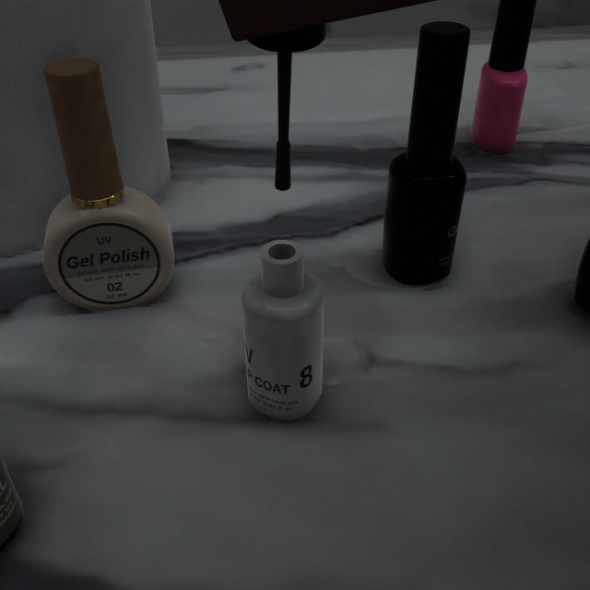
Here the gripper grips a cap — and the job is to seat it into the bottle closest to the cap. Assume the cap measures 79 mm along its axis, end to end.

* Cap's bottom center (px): (282, 185)
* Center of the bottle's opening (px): (281, 251)
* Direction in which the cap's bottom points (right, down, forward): [-0.02, 0.71, 0.71]
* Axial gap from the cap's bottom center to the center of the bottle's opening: 18.0 mm
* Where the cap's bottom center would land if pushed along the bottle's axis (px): (284, 247)
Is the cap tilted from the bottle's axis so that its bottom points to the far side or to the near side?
Far side
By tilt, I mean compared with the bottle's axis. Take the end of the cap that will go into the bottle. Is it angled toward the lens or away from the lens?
Away from the lens
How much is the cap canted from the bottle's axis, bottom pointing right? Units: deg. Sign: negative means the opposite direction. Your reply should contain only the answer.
-2
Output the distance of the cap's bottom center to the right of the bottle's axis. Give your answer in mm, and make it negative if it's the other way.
0.6
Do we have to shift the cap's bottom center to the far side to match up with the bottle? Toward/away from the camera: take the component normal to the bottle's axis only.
No
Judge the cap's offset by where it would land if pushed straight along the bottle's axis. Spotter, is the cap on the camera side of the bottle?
No
